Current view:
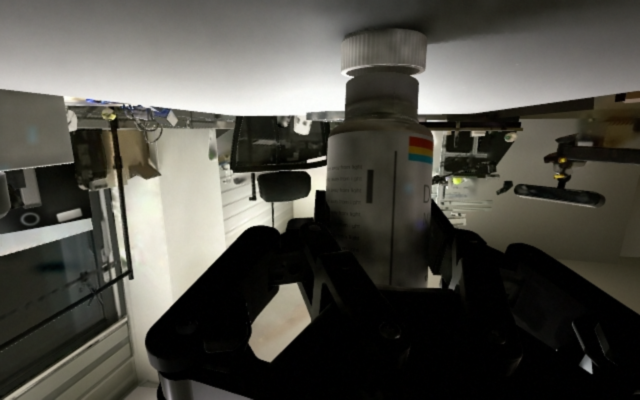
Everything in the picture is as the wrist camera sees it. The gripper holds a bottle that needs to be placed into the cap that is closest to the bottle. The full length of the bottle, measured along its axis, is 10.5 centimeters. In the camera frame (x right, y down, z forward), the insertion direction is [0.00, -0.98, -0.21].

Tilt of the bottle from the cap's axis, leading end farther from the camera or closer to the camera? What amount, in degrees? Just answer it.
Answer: 12° farther

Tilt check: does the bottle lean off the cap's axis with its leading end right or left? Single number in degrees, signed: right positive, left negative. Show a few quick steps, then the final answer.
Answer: Leading end at (381, 85)
50 mm back along its center line: (377, 188)
If it were straight, that would be at (378, 186)
The difference has a component of 0.6 px left
At about 2.01 px/mm, that's 0.6 / 2.01 = 0.3 mm
Its tail end leans asin(0.3 / 50) = 0° that way
Answer: 0

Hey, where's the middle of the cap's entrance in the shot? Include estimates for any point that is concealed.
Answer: (382, 72)

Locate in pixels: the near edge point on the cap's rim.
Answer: (382, 65)

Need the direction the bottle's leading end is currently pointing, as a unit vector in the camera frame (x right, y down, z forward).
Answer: [0.04, -1.00, -0.01]

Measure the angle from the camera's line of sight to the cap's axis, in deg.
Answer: 81

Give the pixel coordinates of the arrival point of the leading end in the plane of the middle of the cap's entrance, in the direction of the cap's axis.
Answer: (382, 72)
